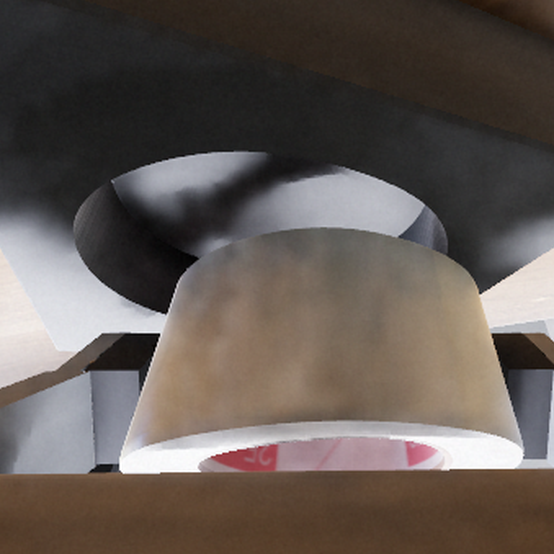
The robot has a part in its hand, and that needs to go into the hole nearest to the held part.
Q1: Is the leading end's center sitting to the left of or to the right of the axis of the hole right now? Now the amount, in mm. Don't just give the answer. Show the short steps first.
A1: Leading end at (327, 320), hole at (272, 272)
Gap along the axis ≈ 4.3 mm
Pushed straight in, it lands at (327, 301)
Its miss has a component of 55.9 px right
Scale that way ≈ 4.6 px/mm
Offset = 55.9 / 4.6 = 12.2 mm
So: Right, 12.2 mm

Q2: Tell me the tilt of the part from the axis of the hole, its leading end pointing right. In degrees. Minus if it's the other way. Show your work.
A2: Leading end at (327, 320)
20 mm back along its center line: (327, 418)
If it were straight, that would be at (329, 421)
The difference has a component of 2.8 px left
At about 5.16 px/mm, that's 2.8 / 5.16 = 0.5 mm
Its rear end leans asin(0.5 / 20) = 1° that way, so its leading end points right
So: 1

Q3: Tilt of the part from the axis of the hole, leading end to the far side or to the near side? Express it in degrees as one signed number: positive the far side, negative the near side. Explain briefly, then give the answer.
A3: If it were straight, the part would be seen about 70° from end-on
It's seen about 63° from end-on
Its rear end leans 70 - 63 = 7° to the near side, so its leading end points to the far side
So: 7

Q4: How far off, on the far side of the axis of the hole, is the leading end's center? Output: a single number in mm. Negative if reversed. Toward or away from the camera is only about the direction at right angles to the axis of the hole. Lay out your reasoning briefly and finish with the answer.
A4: Leading end at (327, 320), hole at (272, 272)
Gap along the axis ≈ 4.3 mm
Pushed straight in, it lands at (327, 301)
Its miss has a component of 29.3 px to the far side
Scale that way ≈ 1.94 px/mm
Offset = 29.3 / 1.94 = 15.1 mm
So: 15.1

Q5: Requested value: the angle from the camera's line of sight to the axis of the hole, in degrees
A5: 64°
